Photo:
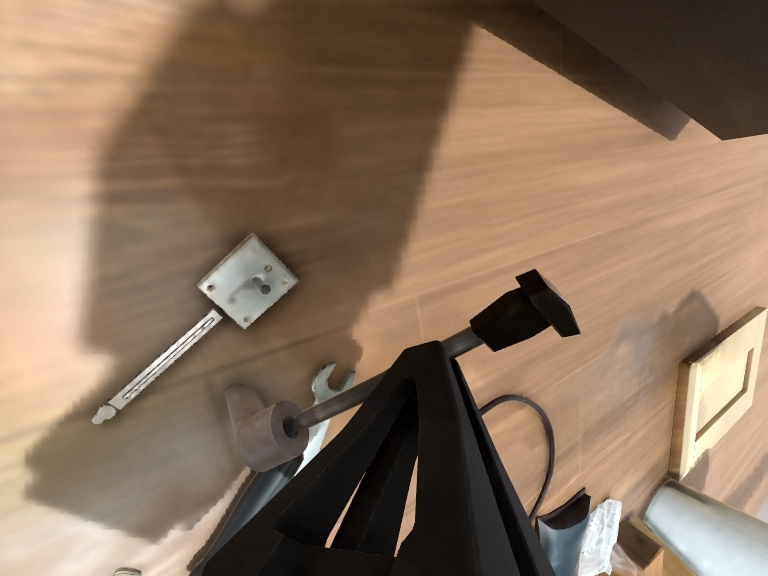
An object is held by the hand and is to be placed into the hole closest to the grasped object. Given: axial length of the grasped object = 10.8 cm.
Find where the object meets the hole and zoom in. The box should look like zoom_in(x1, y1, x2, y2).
zoom_in(260, 390, 360, 490)
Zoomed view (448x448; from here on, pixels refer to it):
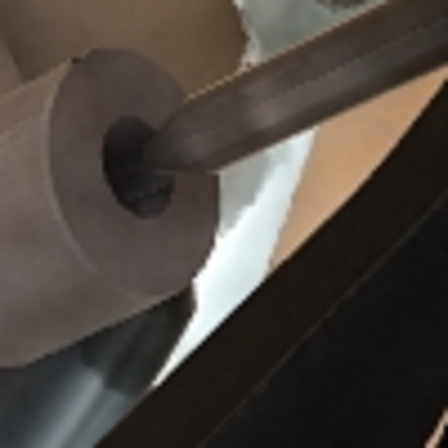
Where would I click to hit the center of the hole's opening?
x=138, y=166
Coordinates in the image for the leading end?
x=155, y=157
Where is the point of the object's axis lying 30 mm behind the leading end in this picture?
x=418, y=25
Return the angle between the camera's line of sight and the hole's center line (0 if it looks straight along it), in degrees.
51 degrees
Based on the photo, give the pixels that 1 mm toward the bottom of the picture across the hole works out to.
11.7
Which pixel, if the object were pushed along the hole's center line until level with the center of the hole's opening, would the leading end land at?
x=138, y=166
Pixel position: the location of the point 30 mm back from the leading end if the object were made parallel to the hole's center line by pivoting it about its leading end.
x=430, y=21
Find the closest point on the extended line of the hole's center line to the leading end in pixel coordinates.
x=156, y=158
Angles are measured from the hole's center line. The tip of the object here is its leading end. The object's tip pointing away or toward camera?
away
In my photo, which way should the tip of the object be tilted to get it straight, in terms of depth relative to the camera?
Toward the camera
